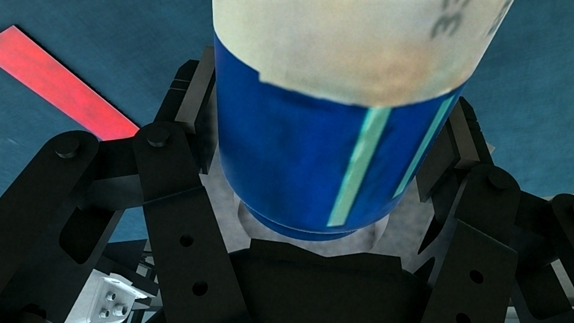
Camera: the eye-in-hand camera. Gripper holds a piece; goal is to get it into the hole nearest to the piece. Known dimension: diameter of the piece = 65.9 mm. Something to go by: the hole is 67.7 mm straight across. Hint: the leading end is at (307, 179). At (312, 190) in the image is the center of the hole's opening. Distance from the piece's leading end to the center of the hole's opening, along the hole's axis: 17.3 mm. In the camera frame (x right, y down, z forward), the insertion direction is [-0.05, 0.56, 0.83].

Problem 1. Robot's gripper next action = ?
Tilt the piece's tail end 11 degrees closer to the camera, pivoting on its leading end. Shift the piece 3 mm right and 6 mm farther from the camera. Then slide it straight in.

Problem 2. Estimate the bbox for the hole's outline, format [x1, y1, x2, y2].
[233, 130, 390, 269]

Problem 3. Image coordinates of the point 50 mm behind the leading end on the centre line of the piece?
(335, 60)

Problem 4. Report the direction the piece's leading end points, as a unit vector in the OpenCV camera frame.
[-0.11, 0.70, 0.71]
